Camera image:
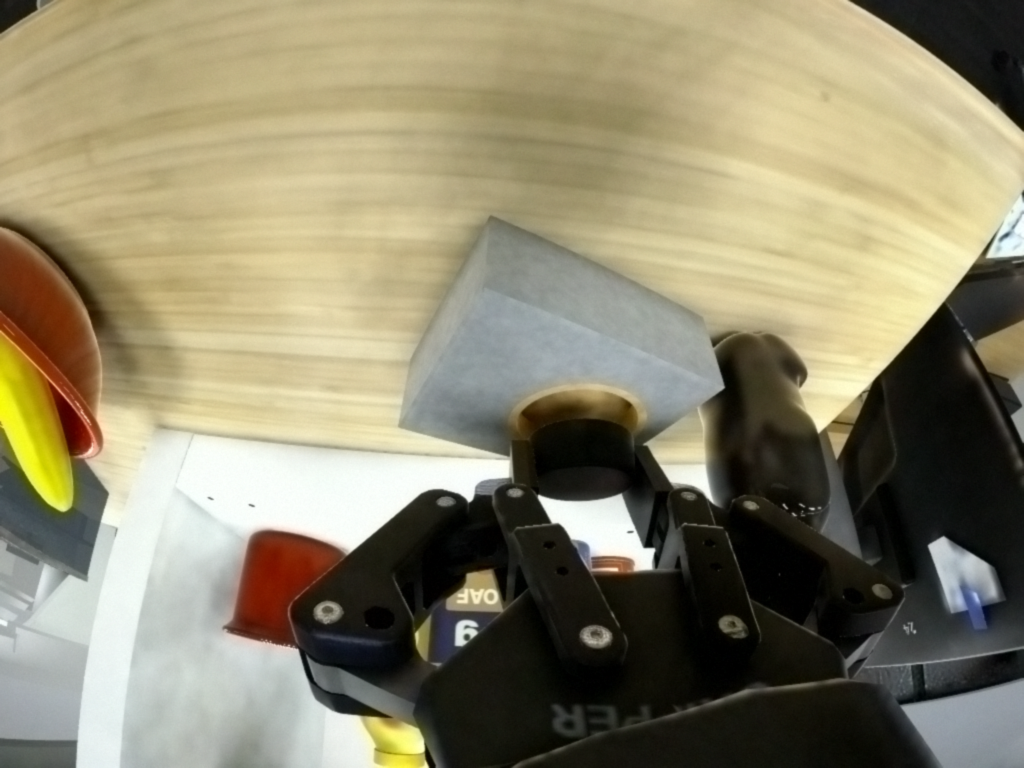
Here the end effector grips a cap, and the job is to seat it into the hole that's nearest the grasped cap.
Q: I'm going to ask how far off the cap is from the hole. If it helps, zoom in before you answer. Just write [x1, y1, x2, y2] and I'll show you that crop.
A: [410, 330, 650, 570]
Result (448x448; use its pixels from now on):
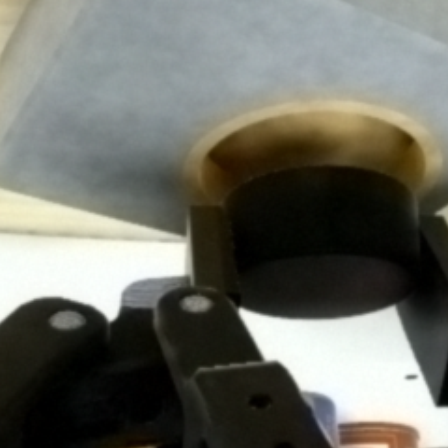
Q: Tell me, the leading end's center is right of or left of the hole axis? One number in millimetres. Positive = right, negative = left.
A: 1
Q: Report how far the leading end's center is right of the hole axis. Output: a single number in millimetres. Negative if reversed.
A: 1
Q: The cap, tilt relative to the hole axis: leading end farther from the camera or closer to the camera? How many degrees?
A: closer, 3.4 deg
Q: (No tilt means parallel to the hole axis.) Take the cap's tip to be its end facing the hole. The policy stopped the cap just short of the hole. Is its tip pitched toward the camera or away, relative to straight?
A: Its tip is pitched toward the camera.
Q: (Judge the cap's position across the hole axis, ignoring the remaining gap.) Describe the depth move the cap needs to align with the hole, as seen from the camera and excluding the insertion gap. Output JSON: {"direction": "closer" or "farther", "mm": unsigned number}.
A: {"direction": "closer", "mm": 6}
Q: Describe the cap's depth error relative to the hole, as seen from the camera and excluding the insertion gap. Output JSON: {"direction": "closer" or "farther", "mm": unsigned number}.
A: {"direction": "farther", "mm": 6}
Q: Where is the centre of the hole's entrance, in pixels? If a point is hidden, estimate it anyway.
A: (312, 177)
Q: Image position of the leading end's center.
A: (317, 210)
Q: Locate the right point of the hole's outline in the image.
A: (425, 168)
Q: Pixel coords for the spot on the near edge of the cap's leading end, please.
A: (314, 164)
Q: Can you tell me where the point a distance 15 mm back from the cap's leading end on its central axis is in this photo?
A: (320, 282)
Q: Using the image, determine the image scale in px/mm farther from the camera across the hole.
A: 2.7
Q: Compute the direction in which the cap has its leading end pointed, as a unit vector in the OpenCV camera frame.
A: [0.03, -0.84, 0.54]
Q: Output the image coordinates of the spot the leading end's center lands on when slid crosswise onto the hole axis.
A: (314, 195)
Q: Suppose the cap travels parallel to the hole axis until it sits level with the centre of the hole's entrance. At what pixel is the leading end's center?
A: (316, 192)
